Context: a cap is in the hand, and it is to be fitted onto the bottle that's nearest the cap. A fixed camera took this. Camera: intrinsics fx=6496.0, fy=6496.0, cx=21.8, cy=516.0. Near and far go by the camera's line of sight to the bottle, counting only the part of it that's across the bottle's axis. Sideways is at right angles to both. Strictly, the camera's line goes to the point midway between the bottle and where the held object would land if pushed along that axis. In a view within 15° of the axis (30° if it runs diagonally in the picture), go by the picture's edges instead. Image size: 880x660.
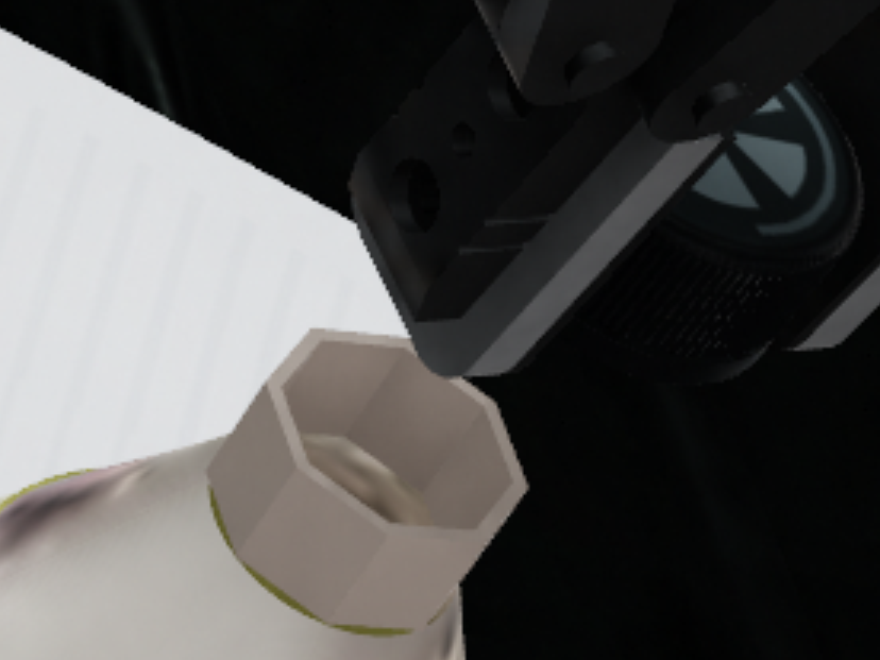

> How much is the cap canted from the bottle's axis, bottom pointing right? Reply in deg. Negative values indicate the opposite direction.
-2
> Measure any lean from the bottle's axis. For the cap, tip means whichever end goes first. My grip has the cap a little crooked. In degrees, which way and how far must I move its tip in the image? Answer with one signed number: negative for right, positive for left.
-2°
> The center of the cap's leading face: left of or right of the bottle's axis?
right
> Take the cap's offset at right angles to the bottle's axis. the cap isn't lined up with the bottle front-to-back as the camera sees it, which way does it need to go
forward, toward the camera
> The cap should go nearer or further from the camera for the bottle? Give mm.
Nearer, 6.0 mm.
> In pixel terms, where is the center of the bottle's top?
(398, 433)
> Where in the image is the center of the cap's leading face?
(615, 242)
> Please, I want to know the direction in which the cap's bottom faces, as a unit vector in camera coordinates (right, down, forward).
[-0.43, 0.61, 0.67]
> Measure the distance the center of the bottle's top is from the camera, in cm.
57.6 cm
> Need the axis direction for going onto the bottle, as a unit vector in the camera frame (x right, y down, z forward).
[-0.41, 0.64, 0.66]
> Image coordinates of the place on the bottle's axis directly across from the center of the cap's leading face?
(533, 236)
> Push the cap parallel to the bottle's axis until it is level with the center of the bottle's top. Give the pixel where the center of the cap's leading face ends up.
(478, 438)
